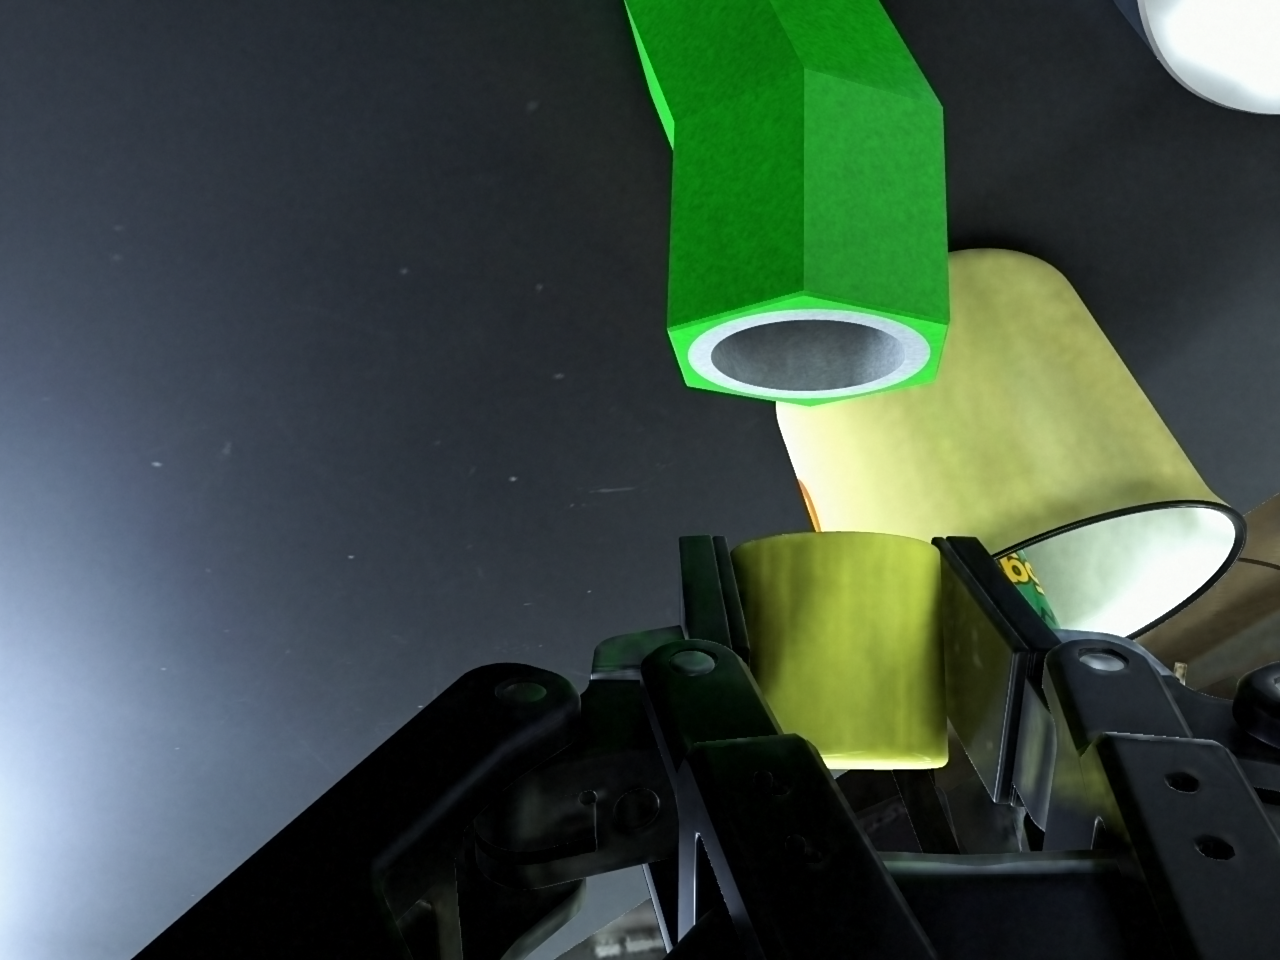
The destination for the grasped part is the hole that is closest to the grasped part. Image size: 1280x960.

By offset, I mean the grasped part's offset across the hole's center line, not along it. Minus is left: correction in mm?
-3.9 mm

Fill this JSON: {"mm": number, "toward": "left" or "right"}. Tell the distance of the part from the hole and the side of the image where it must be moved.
{"mm": 3.9, "toward": "left"}

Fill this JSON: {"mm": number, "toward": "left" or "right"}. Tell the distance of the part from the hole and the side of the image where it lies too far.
{"mm": 3.9, "toward": "right"}

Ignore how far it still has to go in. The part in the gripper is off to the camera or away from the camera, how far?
To the camera, 9.0 mm.

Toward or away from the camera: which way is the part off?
Toward the camera
